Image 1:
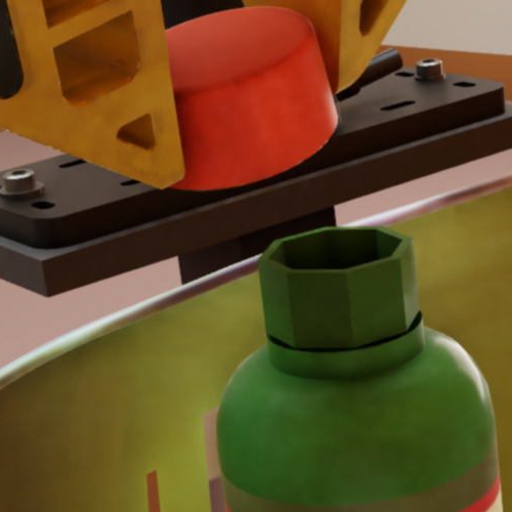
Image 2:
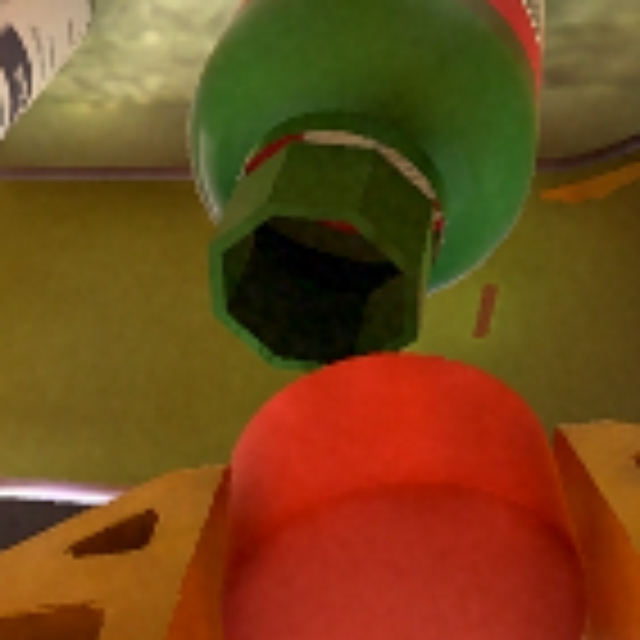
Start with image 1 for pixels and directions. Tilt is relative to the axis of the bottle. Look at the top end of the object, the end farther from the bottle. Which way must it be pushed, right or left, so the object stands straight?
Right
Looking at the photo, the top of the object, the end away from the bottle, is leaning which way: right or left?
left
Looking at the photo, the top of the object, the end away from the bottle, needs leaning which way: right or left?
right
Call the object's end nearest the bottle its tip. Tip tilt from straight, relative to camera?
11° away from the camera.
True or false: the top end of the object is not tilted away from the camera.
True
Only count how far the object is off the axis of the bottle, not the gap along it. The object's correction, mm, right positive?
11 mm
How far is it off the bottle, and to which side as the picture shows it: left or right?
11 mm to the left
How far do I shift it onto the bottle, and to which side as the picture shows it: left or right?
11 mm to the right
